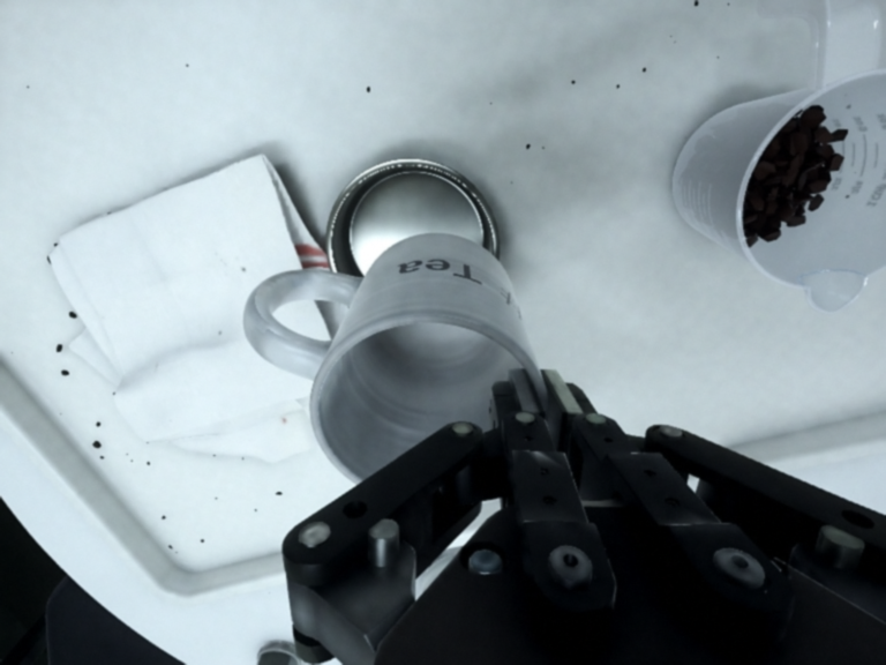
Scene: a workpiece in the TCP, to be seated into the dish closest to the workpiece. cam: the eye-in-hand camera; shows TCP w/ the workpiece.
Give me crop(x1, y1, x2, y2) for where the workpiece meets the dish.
crop(180, 90, 610, 520)
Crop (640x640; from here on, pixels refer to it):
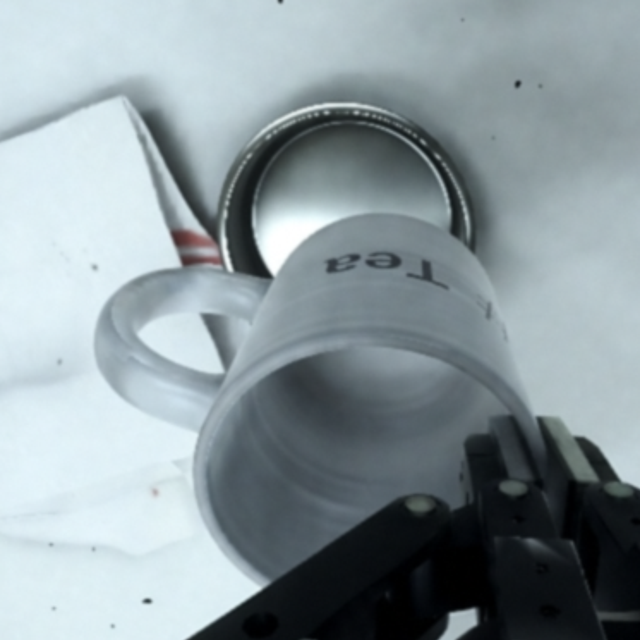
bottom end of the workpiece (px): [382, 324]
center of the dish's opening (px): [345, 241]
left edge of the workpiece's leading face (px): [269, 299]
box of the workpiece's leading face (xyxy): [268, 211, 496, 421]
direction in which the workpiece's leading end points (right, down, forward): [0.02, -0.46, 0.89]
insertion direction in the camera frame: [0.03, -0.42, 0.91]
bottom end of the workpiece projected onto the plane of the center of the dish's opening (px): [385, 300]
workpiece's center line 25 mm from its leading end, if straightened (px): [378, 353]
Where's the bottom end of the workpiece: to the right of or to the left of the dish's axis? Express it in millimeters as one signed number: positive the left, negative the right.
-20.0
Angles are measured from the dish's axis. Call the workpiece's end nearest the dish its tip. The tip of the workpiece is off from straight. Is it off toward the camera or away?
toward
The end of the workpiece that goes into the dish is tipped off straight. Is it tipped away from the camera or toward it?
toward
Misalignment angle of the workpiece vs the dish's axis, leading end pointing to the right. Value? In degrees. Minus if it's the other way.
-2
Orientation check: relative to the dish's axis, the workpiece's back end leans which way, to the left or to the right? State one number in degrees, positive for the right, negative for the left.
2
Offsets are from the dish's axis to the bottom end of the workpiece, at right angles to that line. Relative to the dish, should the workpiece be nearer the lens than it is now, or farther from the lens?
Nearer
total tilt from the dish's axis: 3°
